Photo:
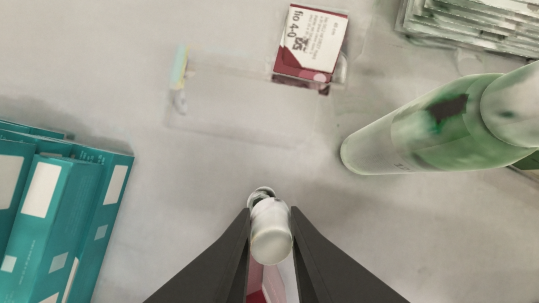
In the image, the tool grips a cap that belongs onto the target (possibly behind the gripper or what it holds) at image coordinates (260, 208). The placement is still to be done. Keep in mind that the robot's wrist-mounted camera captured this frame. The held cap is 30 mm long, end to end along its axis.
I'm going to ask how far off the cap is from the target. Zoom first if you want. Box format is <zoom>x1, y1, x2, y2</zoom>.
<zoom>220, 170, 320, 270</zoom>
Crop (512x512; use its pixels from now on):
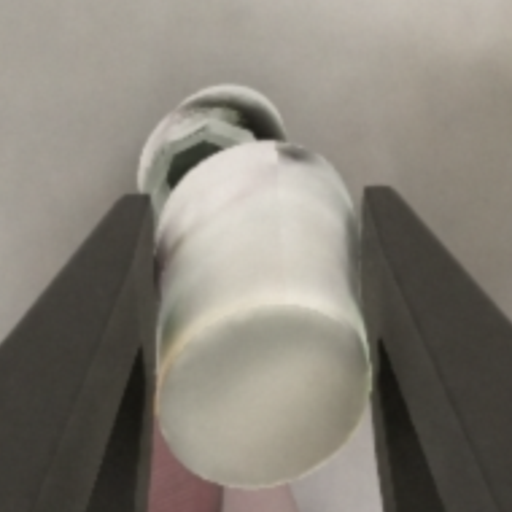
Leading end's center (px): (255, 228)
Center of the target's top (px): (205, 196)
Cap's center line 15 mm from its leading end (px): (258, 303)
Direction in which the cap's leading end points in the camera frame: [-0.02, -0.19, 0.98]
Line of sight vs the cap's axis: 28°
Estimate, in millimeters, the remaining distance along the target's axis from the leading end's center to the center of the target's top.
Hard to tell from nearly end-on: about 11 to 27 mm. A side view would settle it.
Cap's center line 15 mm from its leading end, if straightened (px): (254, 254)
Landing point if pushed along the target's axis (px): (255, 196)
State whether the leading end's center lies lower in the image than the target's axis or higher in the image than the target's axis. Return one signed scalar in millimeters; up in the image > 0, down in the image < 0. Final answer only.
0.0
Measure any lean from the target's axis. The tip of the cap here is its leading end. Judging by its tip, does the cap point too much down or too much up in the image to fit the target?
up
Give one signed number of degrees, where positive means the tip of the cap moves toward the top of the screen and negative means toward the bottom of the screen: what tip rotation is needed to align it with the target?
-18
